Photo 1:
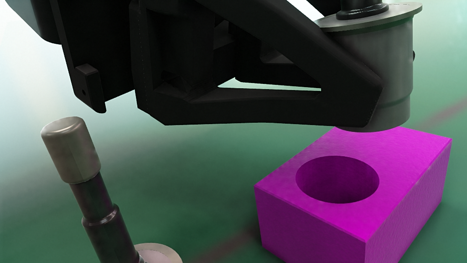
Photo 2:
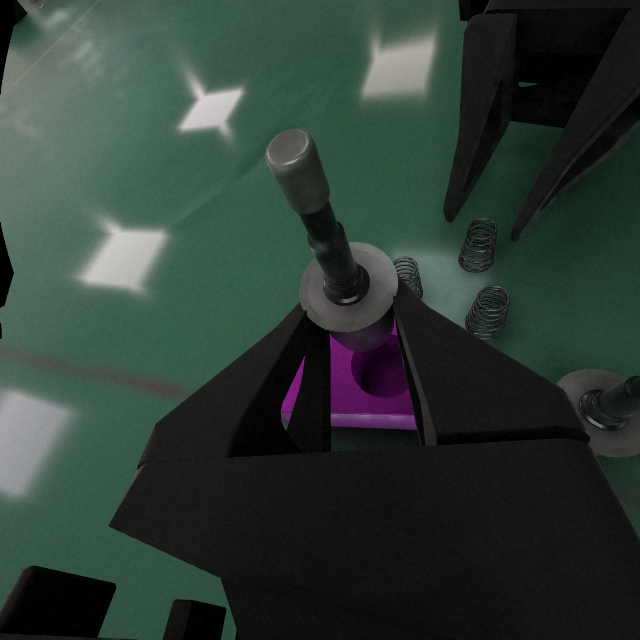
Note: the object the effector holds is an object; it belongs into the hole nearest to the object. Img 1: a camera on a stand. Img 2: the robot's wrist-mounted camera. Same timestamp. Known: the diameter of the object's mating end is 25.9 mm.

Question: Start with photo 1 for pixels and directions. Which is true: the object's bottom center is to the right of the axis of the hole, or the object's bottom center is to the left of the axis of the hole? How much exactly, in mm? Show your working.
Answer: Bottom at (368,116), hole at (335,177)
Gap along the axis ≈ 24.7 mm
Pushed straight in, it lands at (365,177)
Its miss has a component of 29.6 px right
Scale that way ≈ 2.89 px/mm
Offset = 29.6 / 2.89 = 10.2 mm
So: right, 10.2 mm

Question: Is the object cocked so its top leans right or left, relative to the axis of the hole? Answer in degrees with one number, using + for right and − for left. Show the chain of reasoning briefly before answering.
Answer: Bottom at (368,116)
30 mm back along its center line: (362,23)
If it were straight, that would be at (372,22)
The difference has a component of 10.4 px left
At about 3.72 px/mm, that's 10.4 / 3.72 = 2.8 mm
Its top leans asin(2.8 / 30) = 5° that way, so its bottom points right
So: -5

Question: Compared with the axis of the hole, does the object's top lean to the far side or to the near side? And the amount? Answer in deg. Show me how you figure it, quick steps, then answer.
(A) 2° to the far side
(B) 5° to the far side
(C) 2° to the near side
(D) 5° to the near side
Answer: If it were straight, the object would be seen about 64° from end-on
It's seen about 66° from end-on
Its top leans 66 - 64 = 2° to the far side, so its bottom points to the near side
So: A
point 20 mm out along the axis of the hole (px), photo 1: (335,129)
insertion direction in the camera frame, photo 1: [0.14, 0.88, 0.45]
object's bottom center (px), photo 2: (362,322)
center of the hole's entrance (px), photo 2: (384,364)
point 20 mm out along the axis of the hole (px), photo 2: (378,346)
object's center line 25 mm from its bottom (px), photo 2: (351,295)
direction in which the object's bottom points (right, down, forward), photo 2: [0.26, 0.36, 0.89]
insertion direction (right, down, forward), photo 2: [0.27, 0.45, 0.85]
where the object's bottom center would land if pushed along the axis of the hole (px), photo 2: (371,346)
